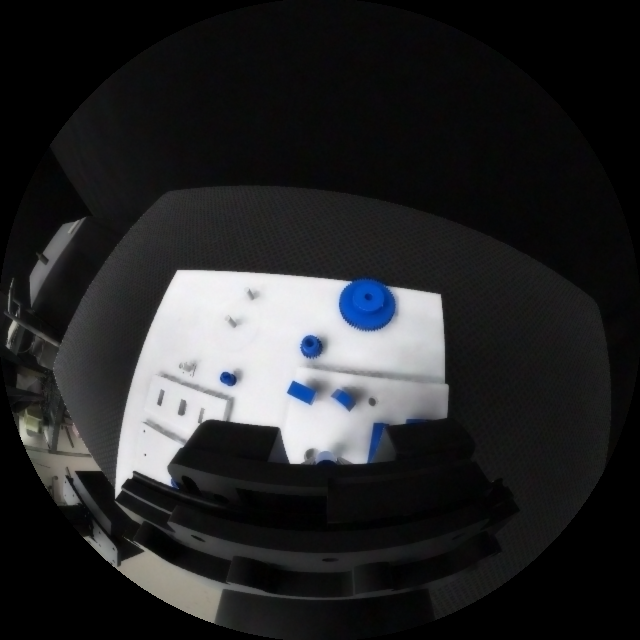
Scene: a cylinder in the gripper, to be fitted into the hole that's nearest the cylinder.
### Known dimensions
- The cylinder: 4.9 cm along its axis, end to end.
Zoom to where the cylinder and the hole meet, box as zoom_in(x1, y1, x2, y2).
zoom_in(270, 410, 370, 510)
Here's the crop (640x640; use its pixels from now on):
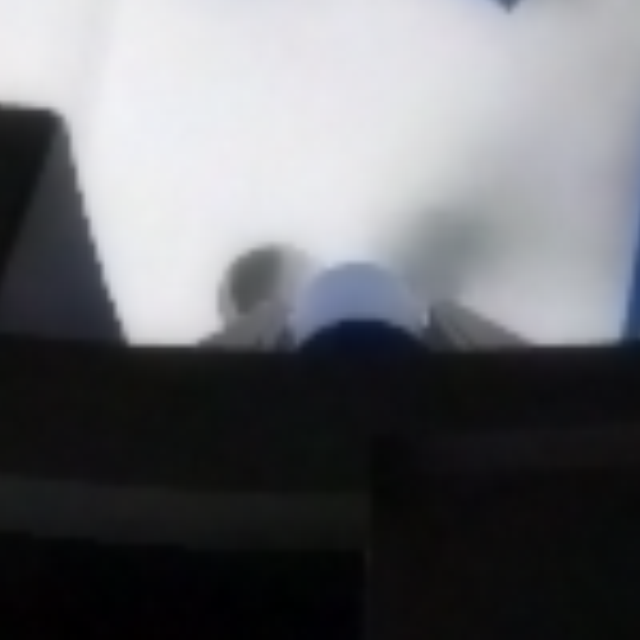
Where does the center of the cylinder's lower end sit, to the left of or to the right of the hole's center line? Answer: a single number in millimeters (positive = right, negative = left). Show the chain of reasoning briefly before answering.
Leading end at (356, 319), hole at (279, 302)
Gap along the axis ≈ 12.1 mm
Pushed straight in, it lands at (360, 304)
Its miss has a component of 81.7 px right
Scale that way ≈ 7.31 px/mm
Offset = 81.7 / 7.31 = 11.2 mm
=> 11.2
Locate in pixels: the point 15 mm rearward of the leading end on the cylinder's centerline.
(357, 337)
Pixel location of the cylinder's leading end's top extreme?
(356, 261)
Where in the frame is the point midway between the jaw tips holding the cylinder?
(352, 331)
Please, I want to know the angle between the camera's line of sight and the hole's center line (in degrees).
11
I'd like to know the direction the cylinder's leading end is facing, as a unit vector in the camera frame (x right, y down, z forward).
[0.01, 0.45, 0.89]
